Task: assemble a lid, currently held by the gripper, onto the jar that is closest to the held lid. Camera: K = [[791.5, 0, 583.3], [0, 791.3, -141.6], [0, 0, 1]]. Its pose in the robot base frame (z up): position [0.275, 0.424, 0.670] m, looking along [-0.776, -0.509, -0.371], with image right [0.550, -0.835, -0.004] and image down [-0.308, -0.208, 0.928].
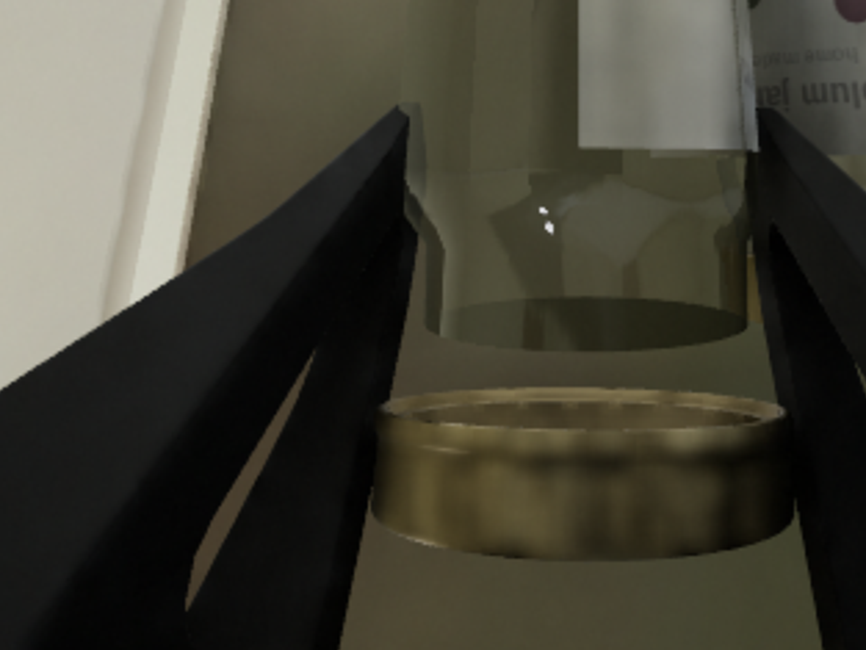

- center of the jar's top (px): (586, 320)
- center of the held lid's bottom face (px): (583, 404)
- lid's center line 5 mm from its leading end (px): (583, 457)
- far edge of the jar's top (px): (586, 297)
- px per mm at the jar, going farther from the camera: 1.3
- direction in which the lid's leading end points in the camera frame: [0.01, -0.87, 0.50]
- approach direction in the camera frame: [0.00, -0.93, 0.37]
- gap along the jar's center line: 7.8 mm
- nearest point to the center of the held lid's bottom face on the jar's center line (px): (586, 391)
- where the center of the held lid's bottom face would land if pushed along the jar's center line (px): (583, 328)
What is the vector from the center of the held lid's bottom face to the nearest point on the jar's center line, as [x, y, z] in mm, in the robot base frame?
[-5.0, -3.6, 0.0]
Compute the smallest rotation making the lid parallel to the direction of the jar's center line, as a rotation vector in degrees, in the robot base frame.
[5, -6, 0]
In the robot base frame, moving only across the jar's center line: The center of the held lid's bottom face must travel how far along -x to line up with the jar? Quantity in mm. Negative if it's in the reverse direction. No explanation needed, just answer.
5.0
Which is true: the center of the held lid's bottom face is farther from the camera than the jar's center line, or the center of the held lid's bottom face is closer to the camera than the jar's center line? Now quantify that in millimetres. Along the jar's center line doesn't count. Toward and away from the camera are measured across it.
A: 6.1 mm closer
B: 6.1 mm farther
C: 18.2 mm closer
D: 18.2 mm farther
A
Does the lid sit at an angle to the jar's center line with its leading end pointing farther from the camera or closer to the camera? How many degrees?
farther, 8.0°
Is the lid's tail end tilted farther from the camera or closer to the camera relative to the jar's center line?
closer
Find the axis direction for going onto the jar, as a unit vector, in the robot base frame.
[0.00, 0.00, -1.00]
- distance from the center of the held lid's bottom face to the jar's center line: 6.2 mm
